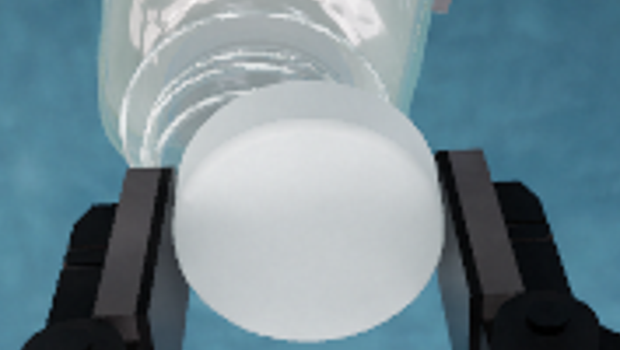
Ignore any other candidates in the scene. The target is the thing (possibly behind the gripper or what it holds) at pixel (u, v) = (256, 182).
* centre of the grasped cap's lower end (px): (308, 195)
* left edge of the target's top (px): (148, 181)
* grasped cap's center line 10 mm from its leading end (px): (309, 234)
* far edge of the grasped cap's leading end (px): (306, 298)
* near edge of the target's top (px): (255, 88)
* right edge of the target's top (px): (362, 183)
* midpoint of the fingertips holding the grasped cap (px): (310, 231)
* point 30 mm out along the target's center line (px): (251, 308)
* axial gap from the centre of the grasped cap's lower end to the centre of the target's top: 5.0 mm
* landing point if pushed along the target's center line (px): (307, 177)
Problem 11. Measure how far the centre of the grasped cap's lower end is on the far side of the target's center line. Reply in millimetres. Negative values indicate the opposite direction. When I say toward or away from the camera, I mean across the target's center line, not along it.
-1.0
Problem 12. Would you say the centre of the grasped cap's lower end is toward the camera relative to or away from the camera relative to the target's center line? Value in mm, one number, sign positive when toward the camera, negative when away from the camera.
1.0
